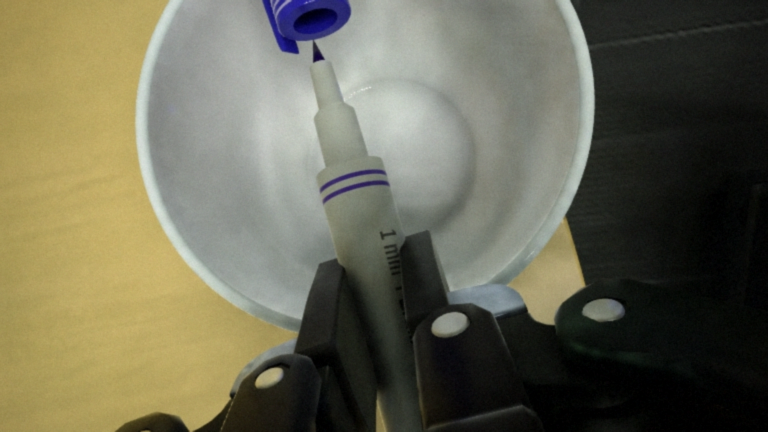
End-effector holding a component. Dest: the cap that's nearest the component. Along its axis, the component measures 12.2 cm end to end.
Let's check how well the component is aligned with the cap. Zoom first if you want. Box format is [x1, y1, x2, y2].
[220, 0, 400, 180]
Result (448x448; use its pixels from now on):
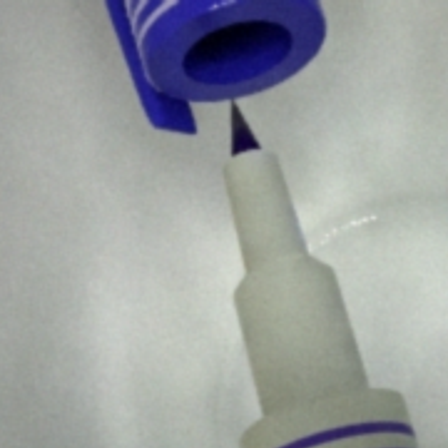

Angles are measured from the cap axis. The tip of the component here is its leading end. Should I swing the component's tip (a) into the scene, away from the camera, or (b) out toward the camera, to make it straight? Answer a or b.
b

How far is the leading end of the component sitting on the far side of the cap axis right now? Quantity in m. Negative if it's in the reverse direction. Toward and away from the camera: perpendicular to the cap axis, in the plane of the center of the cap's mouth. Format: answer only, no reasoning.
0.0018
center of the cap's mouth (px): [237, 53]
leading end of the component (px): [230, 94]
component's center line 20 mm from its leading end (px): [282, 277]
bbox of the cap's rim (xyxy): [182, 20, 292, 84]
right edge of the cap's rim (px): [292, 37]
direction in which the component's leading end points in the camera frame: [-0.27, -0.94, 0.20]
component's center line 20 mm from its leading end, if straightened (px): [288, 284]
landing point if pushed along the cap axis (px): [222, 68]
